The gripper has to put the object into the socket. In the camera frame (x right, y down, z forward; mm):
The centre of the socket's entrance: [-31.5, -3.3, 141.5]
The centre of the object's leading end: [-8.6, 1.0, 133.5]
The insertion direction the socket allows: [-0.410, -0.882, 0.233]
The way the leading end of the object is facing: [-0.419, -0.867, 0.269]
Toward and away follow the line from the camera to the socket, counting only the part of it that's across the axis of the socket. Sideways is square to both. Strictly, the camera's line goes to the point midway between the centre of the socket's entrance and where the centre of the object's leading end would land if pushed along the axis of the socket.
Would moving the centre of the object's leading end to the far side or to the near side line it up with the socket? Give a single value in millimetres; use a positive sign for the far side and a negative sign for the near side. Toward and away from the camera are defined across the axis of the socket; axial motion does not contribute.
7.1
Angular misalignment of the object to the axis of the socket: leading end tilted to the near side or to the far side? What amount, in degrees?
far side, 2°
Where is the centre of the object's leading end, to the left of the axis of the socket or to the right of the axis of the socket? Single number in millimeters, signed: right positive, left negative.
18.1
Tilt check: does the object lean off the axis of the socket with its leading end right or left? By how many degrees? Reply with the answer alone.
left, 1°
